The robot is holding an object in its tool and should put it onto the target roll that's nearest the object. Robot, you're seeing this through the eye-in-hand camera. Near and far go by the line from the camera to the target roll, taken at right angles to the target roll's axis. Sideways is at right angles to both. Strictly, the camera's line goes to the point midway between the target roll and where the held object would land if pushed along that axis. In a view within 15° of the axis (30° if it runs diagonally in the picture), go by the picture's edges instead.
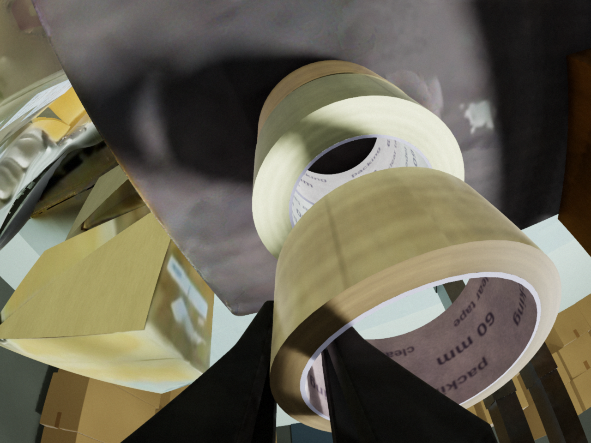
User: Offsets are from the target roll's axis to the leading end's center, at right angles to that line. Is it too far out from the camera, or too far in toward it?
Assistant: Too far out from the camera, 5.5 mm.
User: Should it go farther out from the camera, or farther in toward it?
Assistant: Farther in toward the camera, 5.5 mm.
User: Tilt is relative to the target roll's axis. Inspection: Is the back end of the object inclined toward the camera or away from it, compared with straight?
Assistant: The back end is inclined 11° toward the camera.
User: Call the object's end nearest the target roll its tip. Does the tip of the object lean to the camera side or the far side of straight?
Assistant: It leans to the far side, by 11°.
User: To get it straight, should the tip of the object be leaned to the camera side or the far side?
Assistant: Lean it 11° to the camera side.
